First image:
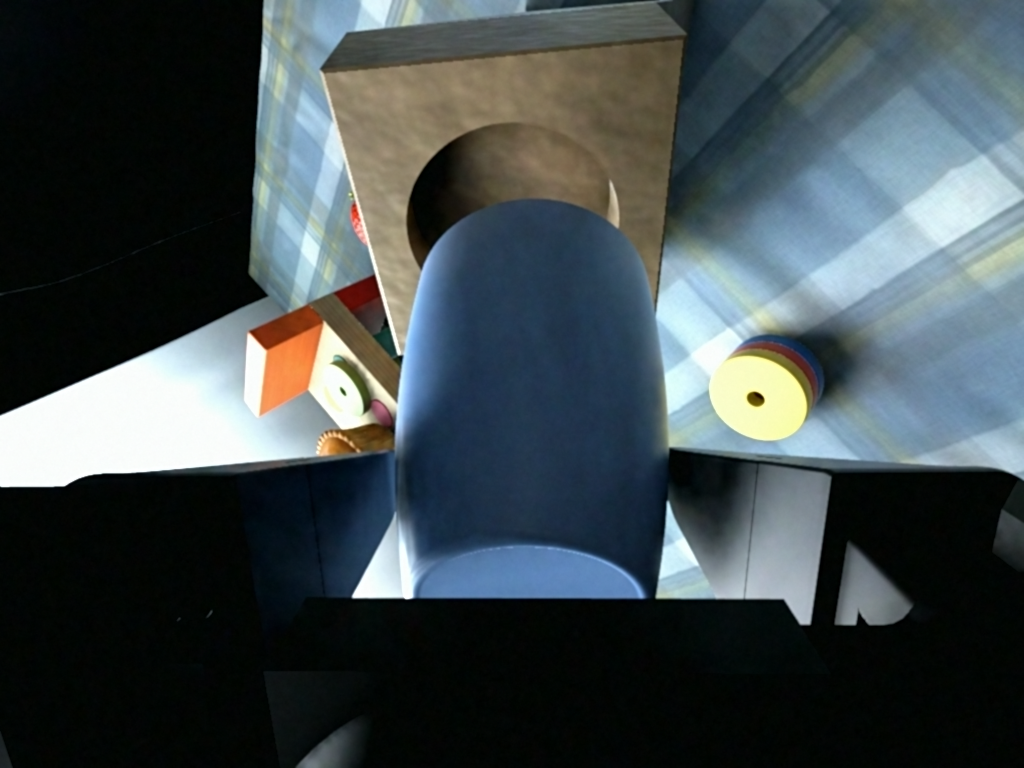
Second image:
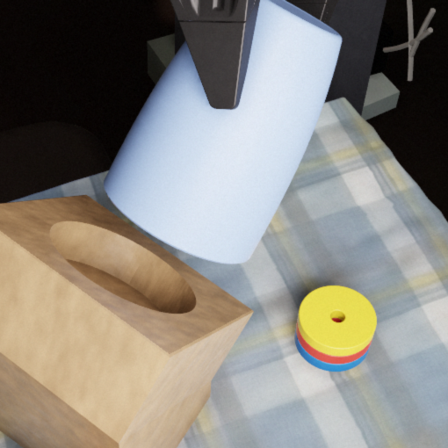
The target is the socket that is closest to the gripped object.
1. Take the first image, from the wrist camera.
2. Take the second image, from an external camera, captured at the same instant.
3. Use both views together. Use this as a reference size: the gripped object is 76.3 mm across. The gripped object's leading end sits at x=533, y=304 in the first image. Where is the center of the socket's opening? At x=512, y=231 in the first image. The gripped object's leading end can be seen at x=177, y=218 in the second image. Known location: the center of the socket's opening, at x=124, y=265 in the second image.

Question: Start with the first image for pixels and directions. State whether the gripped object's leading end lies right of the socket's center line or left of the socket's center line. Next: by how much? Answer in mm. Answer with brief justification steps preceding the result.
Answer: Leading end at x=533, y=304, socket at x=512, y=231
Gap along the axis ≈ 32.4 mm
Pushed straight in, it lands at x=528, y=254
Its miss has a component of 14.2 px right
Scale that way ≈ 2.7 px/mm
Offset = 14.2 / 2.7 = 5.3 mm
=> right, 5.3 mm

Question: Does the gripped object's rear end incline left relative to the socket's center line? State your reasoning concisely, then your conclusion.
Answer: Leading end at x=533, y=304
50 mm back along its center line: x=531, y=411
If it were straight, that would be at x=542, y=410
The difference has a component of 10.9 px left
At about 3.65 px/mm, that's 10.9 / 3.65 = 3.0 mm
Its rear end leans asin(3.0 / 50) = 3° that way, so its leading end points right
=> yes

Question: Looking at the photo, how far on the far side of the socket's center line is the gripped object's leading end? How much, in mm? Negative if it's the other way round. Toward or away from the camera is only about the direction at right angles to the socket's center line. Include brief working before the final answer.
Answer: The first image: leading end at x=533, y=304, socket at x=512, y=231
The second image: leading end at x=177, y=218, socket at x=124, y=265
Let g be the gap along the axis, d the offset away from the first image's camera, and s the offset to the right in the first image
s ≈ 5.3 mm
In the first image it looks 24.0 mm out along the axis: 0.48 g + 0.88 d - 0.02 s = 24.0
In the second image it looks 31.1 mm out along the axis: 0.94 g - 0.11 d + 0.32 s = 31.1
Solving: g = 32.4 mm, d = 9.7 mm
=> 9.7
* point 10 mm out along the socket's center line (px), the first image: x=513, y=245
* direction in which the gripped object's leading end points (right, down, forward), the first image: [0.03, -0.69, 0.73]
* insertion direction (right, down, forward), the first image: [-0.02, -0.68, 0.73]
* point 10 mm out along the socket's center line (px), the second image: x=134, y=248
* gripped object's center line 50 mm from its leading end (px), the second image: x=228, y=124
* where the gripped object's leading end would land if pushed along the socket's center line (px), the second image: x=145, y=275
